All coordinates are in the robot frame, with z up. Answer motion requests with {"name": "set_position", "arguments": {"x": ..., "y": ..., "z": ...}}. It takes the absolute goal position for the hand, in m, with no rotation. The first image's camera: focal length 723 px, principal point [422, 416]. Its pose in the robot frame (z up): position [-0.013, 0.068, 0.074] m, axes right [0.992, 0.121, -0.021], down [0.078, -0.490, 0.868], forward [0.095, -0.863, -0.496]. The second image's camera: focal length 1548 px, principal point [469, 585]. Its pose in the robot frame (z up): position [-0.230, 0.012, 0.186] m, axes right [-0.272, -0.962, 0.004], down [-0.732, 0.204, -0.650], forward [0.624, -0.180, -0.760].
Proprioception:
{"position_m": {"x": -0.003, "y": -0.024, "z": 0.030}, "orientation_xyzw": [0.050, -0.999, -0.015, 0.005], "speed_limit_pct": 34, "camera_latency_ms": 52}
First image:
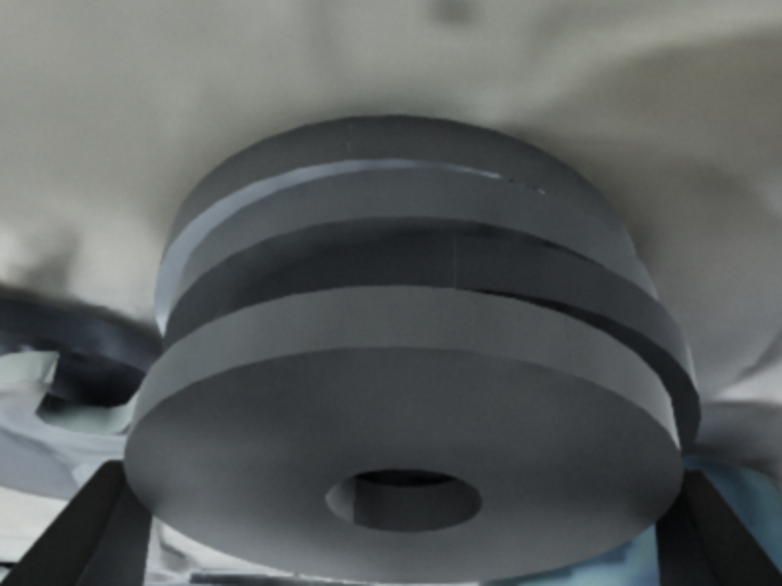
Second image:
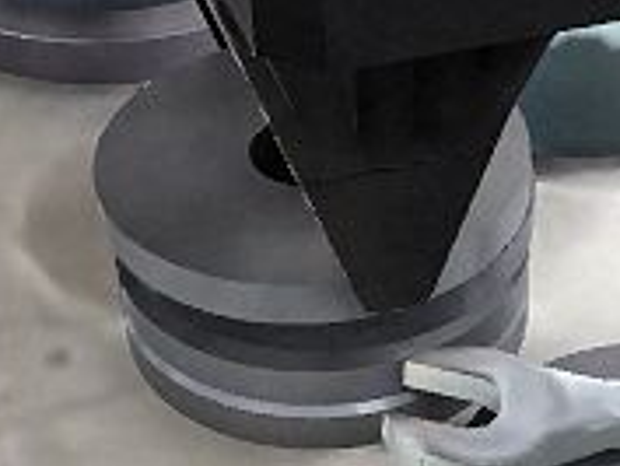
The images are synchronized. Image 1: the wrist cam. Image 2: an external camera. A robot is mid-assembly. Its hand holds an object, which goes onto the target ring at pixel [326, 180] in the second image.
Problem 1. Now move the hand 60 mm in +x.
{"name": "set_position", "arguments": {"x": 0.057, "y": -0.024, "z": 0.030}}
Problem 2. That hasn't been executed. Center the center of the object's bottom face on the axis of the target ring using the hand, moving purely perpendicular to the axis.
{"name": "set_position", "arguments": {"x": 0.003, "y": -0.027, "z": 0.030}}
